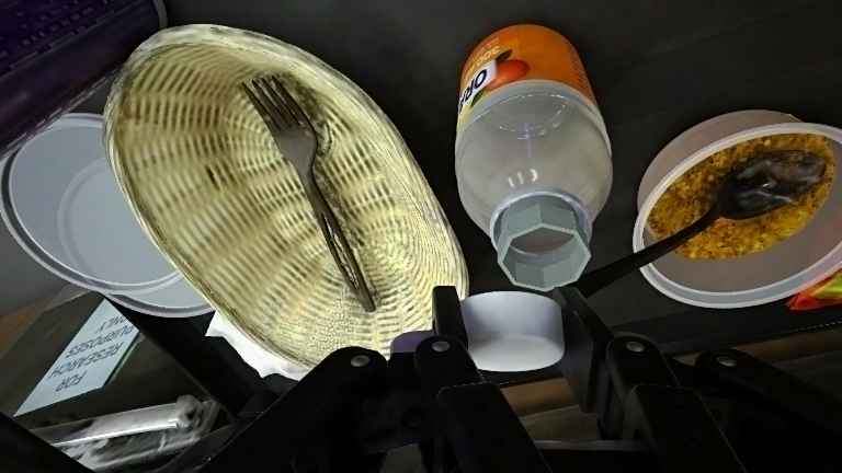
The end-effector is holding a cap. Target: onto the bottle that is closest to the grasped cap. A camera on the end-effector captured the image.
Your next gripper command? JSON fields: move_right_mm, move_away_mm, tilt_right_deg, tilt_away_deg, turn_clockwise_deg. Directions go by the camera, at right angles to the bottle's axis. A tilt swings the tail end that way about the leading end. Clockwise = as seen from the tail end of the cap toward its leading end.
{"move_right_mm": 13.5, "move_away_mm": -9.2, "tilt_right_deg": 3, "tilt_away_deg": -21, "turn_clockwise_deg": 0}

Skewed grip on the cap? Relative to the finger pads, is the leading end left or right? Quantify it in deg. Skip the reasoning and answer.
3.3 degrees right
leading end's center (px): (505, 313)
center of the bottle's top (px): (544, 259)
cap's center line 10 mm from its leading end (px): (506, 344)
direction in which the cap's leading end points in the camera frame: [0.05, -0.87, 0.50]
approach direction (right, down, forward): [0.08, -0.62, 0.78]
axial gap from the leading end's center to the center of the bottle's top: 13 mm
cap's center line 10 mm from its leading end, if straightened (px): (507, 337)
